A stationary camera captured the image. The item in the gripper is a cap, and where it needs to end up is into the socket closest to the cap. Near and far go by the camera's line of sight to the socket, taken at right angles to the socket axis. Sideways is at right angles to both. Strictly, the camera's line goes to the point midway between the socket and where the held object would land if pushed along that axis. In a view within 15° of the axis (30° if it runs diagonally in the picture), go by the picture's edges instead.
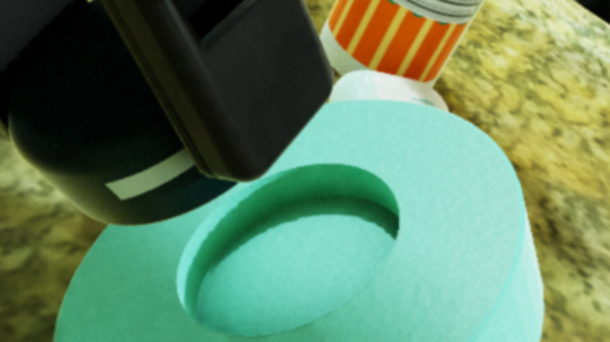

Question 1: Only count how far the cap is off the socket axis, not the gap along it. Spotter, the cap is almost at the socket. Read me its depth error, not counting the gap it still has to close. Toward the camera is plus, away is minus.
+4.9 mm
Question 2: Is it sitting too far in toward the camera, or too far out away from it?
Too far in toward the camera
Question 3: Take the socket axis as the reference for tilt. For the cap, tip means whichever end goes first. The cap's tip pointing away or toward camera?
away
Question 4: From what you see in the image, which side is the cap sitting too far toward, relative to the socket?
The left
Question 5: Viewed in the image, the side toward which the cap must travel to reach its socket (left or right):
Right
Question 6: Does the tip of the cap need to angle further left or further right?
Further left
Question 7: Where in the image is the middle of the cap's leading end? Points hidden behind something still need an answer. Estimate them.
(188, 111)
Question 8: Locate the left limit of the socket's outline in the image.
(178, 296)
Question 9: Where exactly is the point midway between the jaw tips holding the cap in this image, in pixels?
(167, 126)
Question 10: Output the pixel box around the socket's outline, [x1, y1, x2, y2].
[177, 163, 398, 335]
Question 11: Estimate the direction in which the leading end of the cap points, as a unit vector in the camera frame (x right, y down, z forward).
[0.32, 0.66, 0.68]
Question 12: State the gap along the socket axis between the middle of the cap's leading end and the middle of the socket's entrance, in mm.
35.1 mm
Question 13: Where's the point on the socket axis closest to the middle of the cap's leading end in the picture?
(214, 83)
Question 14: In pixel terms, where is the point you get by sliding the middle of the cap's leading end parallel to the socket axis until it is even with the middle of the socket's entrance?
(268, 270)
